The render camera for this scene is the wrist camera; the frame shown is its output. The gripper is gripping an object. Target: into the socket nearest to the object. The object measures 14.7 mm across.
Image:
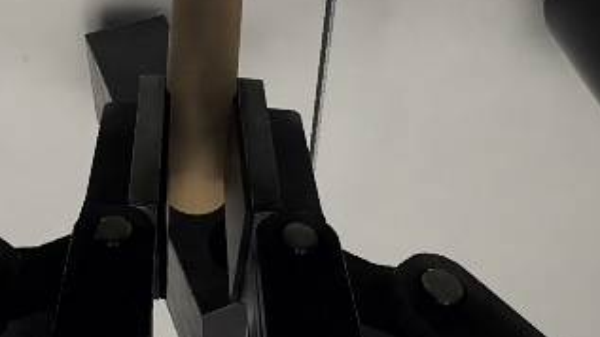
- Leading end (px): (194, 187)
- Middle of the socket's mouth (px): (240, 244)
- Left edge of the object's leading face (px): (160, 184)
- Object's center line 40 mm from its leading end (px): (204, 33)
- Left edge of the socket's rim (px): (208, 243)

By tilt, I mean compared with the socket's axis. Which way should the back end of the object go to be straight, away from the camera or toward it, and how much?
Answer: Toward the camera, 5 degrees.

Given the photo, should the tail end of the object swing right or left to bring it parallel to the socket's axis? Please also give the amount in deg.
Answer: Left, 4°

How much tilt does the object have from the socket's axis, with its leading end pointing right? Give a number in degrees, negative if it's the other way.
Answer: -4

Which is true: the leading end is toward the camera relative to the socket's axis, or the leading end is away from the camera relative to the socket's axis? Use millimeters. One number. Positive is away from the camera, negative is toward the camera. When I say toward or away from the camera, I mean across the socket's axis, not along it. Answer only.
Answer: -4.5
